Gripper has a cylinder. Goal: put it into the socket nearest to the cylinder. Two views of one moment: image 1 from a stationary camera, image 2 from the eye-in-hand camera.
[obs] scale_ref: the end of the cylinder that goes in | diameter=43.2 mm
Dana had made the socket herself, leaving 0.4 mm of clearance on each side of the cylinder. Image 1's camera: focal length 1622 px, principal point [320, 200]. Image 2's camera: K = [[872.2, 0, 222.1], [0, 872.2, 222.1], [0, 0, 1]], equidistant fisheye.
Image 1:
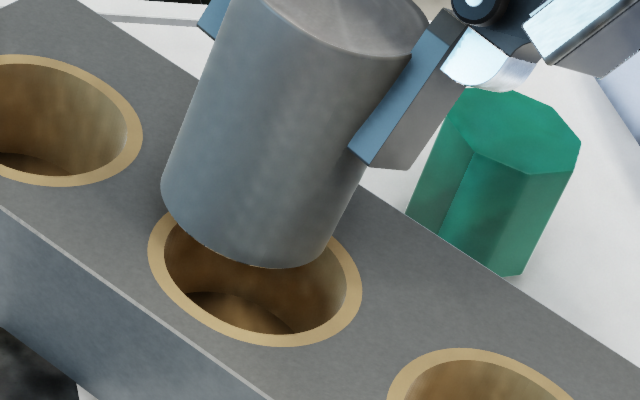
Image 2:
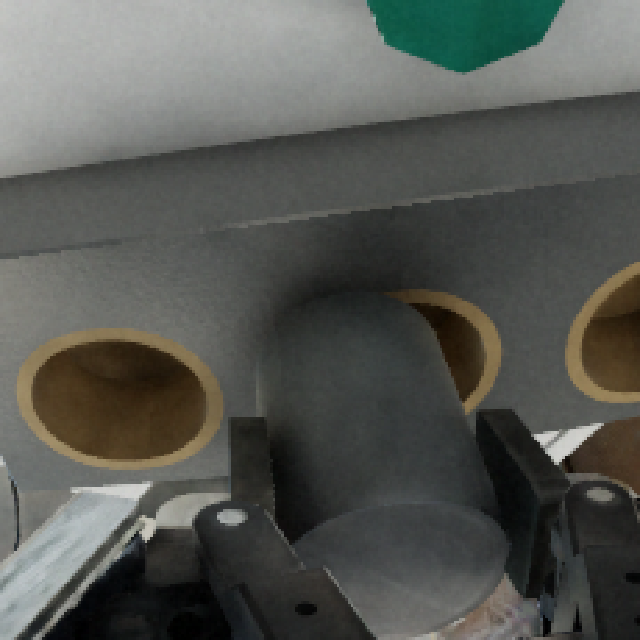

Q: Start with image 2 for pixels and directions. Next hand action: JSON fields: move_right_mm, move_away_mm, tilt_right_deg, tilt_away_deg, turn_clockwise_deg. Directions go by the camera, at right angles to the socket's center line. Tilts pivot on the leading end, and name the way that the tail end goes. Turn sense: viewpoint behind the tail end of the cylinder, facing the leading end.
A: {"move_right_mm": 11.0, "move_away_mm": 9.6, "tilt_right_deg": -3, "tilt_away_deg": 6, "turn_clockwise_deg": 0}
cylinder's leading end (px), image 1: [243, 211]
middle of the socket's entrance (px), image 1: [256, 267]
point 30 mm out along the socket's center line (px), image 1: [291, 171]
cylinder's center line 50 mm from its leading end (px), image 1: [320, 42]
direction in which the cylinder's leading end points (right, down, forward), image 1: [-0.37, 0.76, 0.53]
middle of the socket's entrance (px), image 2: [396, 373]
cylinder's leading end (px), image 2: [348, 366]
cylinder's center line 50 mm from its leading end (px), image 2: [381, 531]
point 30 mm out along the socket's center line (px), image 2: [415, 470]
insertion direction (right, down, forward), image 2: [0.01, -0.58, 0.82]
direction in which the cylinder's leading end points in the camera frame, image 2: [-0.01, -0.48, 0.88]
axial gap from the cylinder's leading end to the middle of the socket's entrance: 4.6 mm
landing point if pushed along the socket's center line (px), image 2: [346, 353]
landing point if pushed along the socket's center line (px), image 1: [238, 225]
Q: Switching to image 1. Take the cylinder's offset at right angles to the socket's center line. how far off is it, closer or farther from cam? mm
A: farther, 12.7 mm
